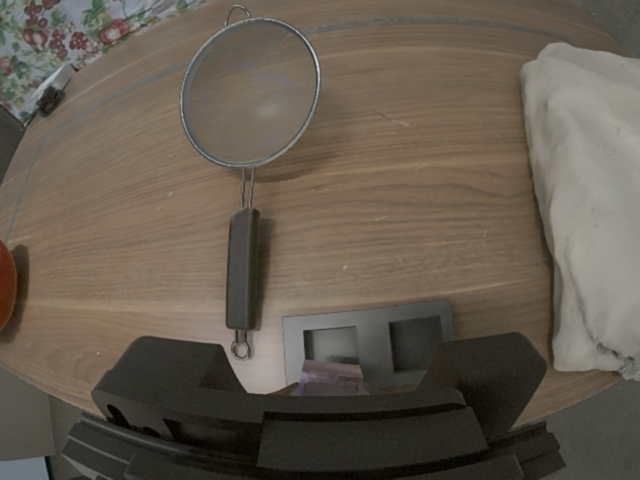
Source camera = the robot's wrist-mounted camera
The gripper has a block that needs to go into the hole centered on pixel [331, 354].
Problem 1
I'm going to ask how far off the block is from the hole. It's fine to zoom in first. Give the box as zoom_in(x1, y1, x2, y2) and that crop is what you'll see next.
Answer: zoom_in(200, 270, 410, 480)
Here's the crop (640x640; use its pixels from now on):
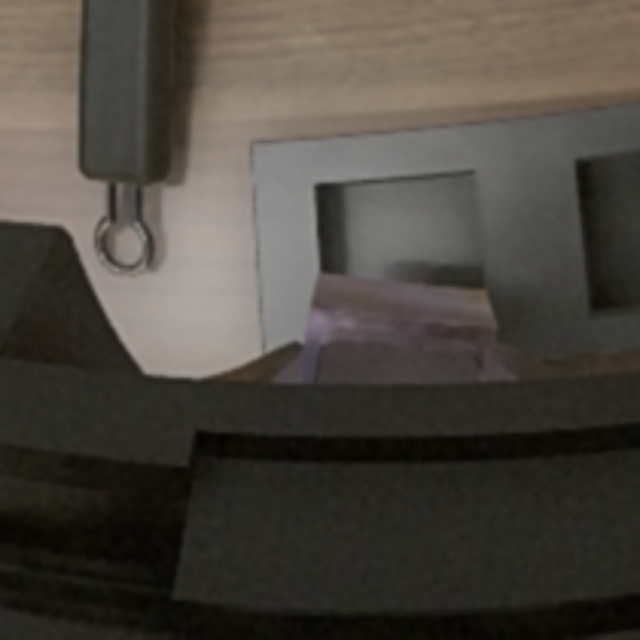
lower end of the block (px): (391, 356)
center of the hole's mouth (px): (399, 257)
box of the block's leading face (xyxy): [299, 271, 486, 433]
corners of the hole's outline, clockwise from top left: (313, 183), (474, 169), (489, 330), (324, 341)

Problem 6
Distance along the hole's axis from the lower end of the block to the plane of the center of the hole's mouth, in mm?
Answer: Can't tell exactly from nearly end-on: probably 0 to 15 mm. A look from the side would help.
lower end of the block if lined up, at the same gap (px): (393, 259)
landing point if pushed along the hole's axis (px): (397, 349)

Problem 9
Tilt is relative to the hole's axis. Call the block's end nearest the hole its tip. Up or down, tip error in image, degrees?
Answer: Up 16°

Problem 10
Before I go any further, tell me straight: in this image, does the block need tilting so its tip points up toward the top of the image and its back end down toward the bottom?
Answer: No

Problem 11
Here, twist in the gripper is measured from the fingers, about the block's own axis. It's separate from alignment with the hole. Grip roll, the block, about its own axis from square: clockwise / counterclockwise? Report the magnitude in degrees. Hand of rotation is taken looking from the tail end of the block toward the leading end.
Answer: 7 deg clockwise

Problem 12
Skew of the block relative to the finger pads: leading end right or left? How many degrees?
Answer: 0 deg

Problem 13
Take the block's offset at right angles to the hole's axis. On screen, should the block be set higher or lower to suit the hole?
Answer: higher

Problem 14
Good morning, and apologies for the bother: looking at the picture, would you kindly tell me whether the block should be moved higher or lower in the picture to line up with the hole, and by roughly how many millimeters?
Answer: Higher, by 19.3 mm

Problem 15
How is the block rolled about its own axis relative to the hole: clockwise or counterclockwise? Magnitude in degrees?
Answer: 13 deg clockwise

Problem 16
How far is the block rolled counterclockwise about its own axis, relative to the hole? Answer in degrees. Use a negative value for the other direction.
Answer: -13

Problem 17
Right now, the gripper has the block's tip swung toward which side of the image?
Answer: Left

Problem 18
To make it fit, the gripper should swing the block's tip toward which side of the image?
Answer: Right
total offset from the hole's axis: 19.3 mm
